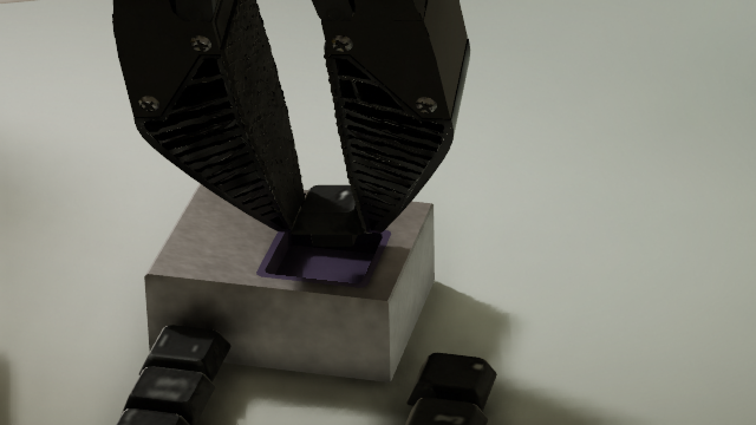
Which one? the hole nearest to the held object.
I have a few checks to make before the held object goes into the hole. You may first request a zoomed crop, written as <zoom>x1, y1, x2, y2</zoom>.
<zoom>160, 70, 450, 360</zoom>
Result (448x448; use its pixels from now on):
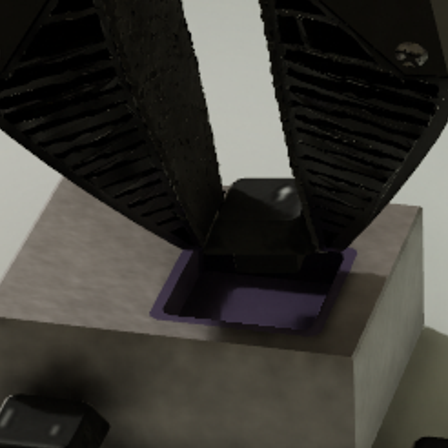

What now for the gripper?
Swing the held object's tail end 5 degrees to the right and 2 degrees nearer to the camera, pivoting on its lower end. Turn it 2 degrees clockwise, as seen from its tail end. Move the held object 3.1 mm to the left and 2.1 mm nearer to the camera. Then push it straight in.

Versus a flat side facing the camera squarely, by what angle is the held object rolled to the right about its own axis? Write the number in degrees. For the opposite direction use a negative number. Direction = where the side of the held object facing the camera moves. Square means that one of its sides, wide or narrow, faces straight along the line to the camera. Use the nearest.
-16
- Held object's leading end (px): (273, 256)
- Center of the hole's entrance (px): (254, 283)
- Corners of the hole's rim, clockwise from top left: (200, 236), (346, 252), (310, 330), (160, 313)
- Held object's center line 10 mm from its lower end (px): (266, 200)
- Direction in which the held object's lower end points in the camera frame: [0.11, 0.88, 0.47]
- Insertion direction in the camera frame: [0.02, 0.86, 0.51]
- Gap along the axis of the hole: 3.4 mm
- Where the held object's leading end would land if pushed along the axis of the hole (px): (274, 275)
